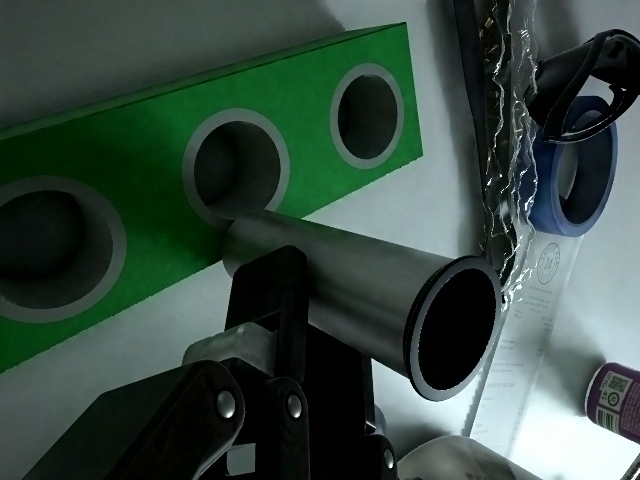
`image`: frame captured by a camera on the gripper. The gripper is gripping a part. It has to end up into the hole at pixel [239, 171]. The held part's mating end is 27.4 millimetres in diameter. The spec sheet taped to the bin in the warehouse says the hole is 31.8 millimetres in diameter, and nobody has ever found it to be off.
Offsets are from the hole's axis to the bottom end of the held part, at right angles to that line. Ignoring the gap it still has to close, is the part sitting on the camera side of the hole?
No
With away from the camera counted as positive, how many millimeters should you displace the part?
-14 mm
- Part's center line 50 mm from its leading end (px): [358, 289]
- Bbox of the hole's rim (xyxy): [194, 120, 280, 220]
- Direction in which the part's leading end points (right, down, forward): [-0.63, -0.20, 0.75]
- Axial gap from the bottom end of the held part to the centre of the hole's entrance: 2 mm
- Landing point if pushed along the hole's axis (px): [253, 246]
